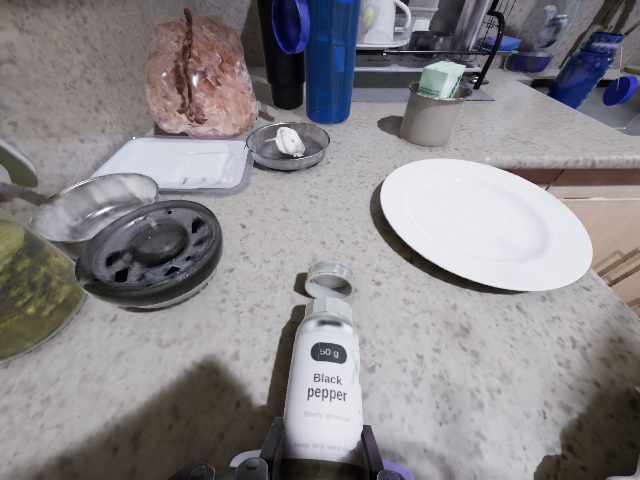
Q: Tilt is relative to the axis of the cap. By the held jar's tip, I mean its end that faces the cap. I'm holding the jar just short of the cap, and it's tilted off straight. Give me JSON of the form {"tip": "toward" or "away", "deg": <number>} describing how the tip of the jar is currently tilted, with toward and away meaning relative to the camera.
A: {"tip": "away", "deg": 4}

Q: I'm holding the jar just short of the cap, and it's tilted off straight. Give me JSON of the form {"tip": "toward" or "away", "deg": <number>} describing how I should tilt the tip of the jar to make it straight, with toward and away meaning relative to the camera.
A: {"tip": "toward", "deg": 4}

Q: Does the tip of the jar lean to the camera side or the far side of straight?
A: It leans to the far side, by 4°.
